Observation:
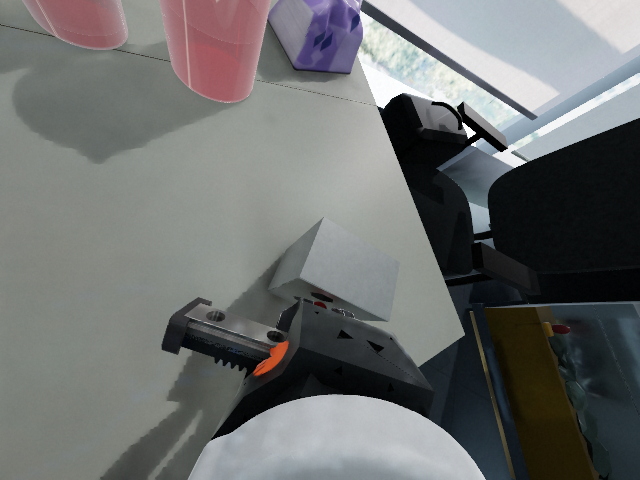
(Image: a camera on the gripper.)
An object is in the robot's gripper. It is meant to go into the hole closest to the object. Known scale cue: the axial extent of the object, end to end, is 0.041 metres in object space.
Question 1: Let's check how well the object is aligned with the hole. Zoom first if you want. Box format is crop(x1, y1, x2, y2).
crop(280, 260, 380, 360)
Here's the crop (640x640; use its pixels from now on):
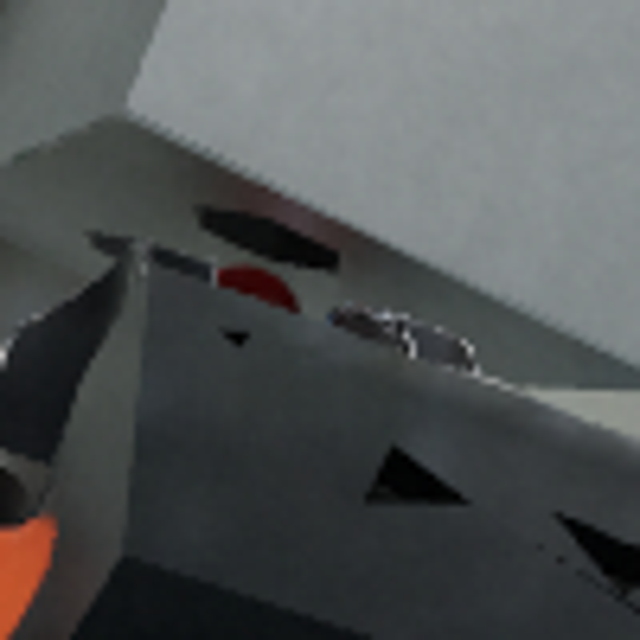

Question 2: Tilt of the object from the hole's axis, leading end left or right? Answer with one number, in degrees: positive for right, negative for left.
-3.1

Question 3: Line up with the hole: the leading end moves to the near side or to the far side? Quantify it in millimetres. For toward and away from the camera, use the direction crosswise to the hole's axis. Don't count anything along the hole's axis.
Hard to tell from this view: probably between 5.0 mm to the near side and 8.0 mm to the far side. A closer look or another angle would help.
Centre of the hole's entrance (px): (266,239)
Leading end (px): (258,269)
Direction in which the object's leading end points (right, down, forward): [0.27, -0.81, 0.53]
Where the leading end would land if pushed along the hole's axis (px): (266,246)
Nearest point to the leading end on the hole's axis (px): (258,263)
